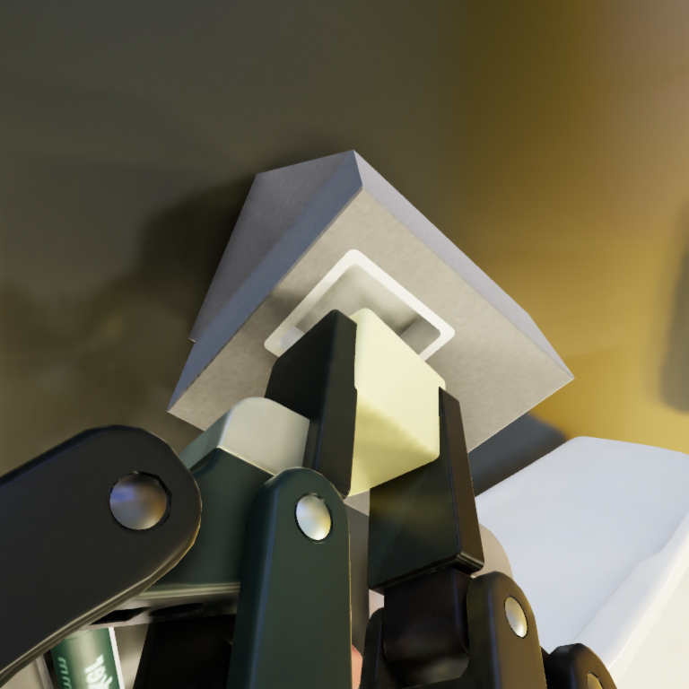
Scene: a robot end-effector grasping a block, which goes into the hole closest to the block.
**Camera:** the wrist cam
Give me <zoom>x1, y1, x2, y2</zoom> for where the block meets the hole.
<zoom>230, 150, 550, 470</zoom>
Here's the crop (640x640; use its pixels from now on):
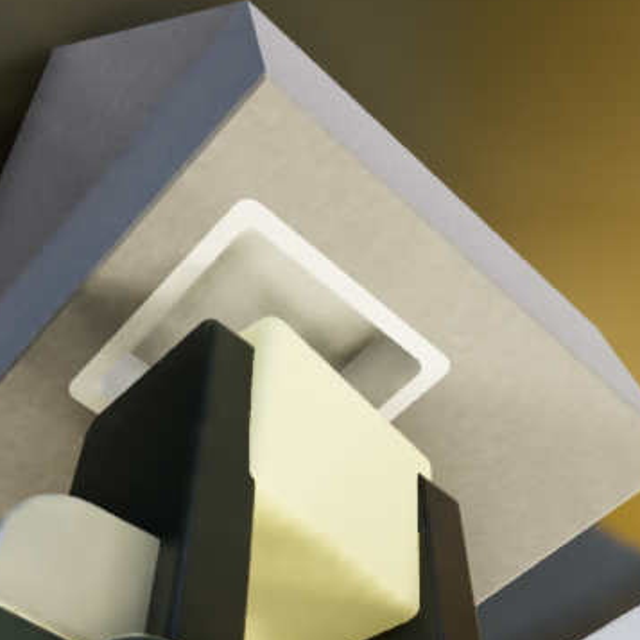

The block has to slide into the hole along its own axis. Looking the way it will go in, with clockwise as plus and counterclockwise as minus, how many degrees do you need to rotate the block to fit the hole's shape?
-6°

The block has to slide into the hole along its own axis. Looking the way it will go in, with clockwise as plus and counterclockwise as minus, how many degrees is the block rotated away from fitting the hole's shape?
+6°

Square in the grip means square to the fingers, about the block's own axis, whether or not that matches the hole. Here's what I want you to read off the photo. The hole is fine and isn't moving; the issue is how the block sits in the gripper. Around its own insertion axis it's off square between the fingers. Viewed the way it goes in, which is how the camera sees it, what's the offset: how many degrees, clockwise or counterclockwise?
7 degrees clockwise

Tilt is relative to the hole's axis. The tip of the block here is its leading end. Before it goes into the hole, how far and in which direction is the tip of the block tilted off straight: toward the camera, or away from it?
9° toward the camera

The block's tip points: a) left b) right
b

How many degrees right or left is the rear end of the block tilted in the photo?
11° left.

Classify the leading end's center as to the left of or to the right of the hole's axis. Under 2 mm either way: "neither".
neither

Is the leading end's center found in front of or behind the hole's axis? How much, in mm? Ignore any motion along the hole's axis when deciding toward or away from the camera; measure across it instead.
2.9 mm behind

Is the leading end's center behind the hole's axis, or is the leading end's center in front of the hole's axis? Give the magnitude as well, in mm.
2.9 mm behind
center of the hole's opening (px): [259, 378]
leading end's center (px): [263, 438]
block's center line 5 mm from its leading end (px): [258, 472]
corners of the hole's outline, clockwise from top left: [248, 222], [427, 367], [268, 504], [91, 389]
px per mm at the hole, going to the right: 8.4
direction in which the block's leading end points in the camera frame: [0.13, -0.70, 0.70]
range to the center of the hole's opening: 10.8 cm

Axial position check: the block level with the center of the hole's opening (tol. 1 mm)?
no
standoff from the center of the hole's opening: 8.0 mm
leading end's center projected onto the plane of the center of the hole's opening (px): [258, 398]
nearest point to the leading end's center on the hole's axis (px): [264, 417]
